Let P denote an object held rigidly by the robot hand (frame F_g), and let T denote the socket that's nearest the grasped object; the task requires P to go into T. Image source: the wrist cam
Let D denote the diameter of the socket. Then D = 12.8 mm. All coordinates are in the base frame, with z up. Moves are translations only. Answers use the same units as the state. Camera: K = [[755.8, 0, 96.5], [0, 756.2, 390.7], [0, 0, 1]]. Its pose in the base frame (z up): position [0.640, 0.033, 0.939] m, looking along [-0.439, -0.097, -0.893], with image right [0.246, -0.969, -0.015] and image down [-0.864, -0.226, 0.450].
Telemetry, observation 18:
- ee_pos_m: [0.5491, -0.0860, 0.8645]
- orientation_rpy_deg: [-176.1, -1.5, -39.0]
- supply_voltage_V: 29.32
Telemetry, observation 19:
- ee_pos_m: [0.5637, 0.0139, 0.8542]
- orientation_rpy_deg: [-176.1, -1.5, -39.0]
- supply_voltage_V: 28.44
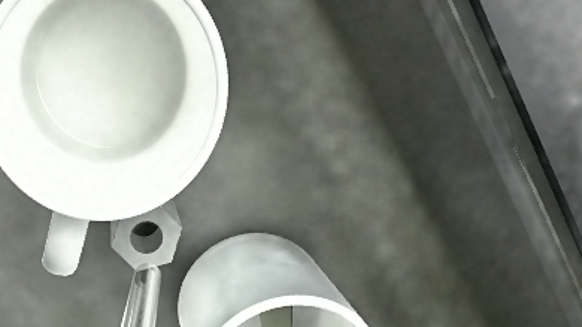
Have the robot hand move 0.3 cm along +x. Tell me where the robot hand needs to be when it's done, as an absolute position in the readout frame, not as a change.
[0.5667, 0.0139, 0.8542]
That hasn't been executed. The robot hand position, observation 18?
[0.5491, -0.0860, 0.8645]
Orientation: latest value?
[-176.1, -1.5, -39.0]
